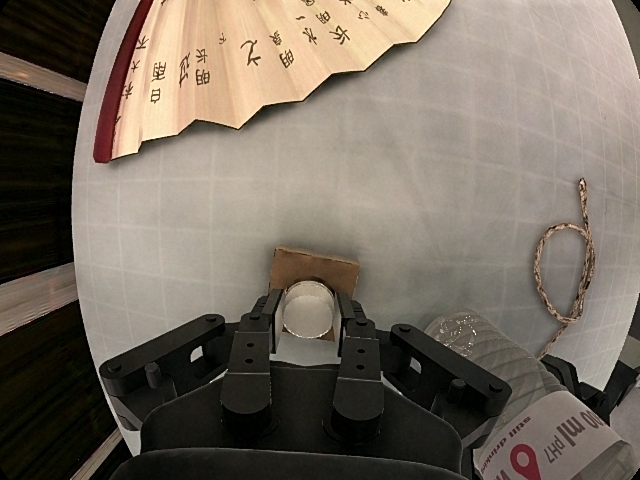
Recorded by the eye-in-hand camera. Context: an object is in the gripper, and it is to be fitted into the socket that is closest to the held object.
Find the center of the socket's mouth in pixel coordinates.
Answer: (310,301)
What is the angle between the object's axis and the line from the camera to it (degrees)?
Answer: 23
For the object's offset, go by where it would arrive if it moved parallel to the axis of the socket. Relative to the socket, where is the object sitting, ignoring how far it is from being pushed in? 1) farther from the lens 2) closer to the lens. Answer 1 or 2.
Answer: 2
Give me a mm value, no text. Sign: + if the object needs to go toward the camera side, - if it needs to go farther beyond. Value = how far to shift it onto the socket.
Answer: -1.6
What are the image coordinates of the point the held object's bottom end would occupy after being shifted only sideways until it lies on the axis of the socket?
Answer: (308,307)
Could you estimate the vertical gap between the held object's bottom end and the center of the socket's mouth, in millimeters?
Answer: 10.9
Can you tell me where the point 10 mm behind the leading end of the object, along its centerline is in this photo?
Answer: (308,311)
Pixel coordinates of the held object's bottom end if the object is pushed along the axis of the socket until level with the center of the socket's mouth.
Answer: (310,299)
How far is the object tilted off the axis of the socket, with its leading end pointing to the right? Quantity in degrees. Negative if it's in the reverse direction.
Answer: -2
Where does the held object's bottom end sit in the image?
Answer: (309,305)
